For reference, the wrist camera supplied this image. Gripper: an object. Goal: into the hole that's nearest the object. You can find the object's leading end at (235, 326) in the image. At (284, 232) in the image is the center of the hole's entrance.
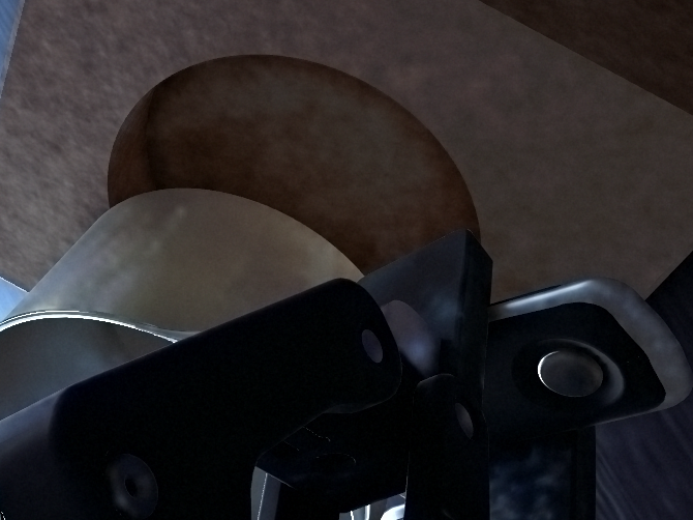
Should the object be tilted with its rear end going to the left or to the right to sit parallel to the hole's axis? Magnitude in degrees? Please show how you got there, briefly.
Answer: Leading end at (235, 326)
10 mm back along its center line: (218, 356)
If it were straight, that would be at (220, 354)
The difference has a component of 1.0 px to the left
At about 4.55 px/mm, that's 1.0 / 4.55 = 0.2 mm
Its rear end leans asin(0.2 / 10) = 1° that way, so its leading end points to the right
Answer: 1° right
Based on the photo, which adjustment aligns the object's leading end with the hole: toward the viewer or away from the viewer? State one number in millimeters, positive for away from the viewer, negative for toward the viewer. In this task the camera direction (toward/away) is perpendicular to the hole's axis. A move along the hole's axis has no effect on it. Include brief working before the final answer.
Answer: Leading end at (235, 326), hole at (284, 232)
Gap along the axis ≈ 7.9 mm
Pushed straight in, it lands at (247, 304)
Its miss has a component of 80.8 px away from the viewer
Scale that way ≈ 3.35 px/mm
Offset = 80.8 / 3.35 = 24.1 mm
Answer: -24.1
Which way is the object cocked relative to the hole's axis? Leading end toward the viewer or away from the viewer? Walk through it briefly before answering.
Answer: Leading end at (235, 326)
10 mm back along its center line: (218, 356)
If it were straight, that would be at (220, 354)
The difference has a component of 2.5 px away from the viewer
At about 3.1 px/mm, that's 2.5 / 3.1 = 0.8 mm
Its rear end leans asin(0.8 / 10) = 5° that way, so its leading end points toward the viewer
Answer: Toward
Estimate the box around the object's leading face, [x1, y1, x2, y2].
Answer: [81, 185, 404, 444]
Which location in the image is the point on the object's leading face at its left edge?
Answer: (85, 243)
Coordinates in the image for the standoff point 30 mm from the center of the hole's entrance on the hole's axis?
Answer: (238, 320)
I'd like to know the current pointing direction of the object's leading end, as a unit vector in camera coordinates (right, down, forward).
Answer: [0.40, -0.67, 0.62]
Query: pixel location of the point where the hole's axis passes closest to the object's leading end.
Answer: (273, 254)
